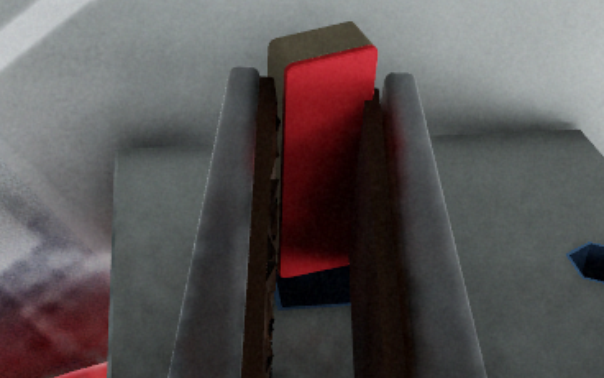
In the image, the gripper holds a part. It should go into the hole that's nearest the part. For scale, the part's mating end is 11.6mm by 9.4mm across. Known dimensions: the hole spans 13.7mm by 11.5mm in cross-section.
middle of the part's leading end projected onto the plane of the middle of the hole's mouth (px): (304, 301)
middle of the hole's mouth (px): (319, 281)

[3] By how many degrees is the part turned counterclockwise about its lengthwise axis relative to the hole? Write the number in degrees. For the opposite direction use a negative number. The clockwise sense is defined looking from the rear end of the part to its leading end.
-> +7

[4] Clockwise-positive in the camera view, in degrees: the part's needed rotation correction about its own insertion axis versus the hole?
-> 7°
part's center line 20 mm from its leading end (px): (313, 136)

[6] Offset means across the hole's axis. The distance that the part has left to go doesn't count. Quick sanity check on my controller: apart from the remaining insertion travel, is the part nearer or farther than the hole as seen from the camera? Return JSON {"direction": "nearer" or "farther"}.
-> {"direction": "nearer"}

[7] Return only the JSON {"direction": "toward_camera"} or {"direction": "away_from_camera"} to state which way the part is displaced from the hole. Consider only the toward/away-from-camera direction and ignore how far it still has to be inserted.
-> {"direction": "toward_camera"}
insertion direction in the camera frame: [-0.02, 0.83, 0.56]
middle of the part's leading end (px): (307, 255)

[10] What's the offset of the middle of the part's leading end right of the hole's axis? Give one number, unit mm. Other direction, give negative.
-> -2.1

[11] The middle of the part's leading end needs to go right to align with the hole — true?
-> yes
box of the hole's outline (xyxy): [272, 257, 369, 307]

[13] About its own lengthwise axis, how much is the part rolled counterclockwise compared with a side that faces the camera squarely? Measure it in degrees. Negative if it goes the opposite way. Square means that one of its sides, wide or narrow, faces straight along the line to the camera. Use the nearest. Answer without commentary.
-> +18
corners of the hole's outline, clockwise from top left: (272, 261), (354, 257), (369, 301), (282, 307)

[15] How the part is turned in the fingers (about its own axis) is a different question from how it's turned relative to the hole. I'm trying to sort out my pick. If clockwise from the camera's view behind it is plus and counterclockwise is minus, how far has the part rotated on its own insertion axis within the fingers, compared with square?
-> -16°
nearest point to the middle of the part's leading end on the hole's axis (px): (322, 236)
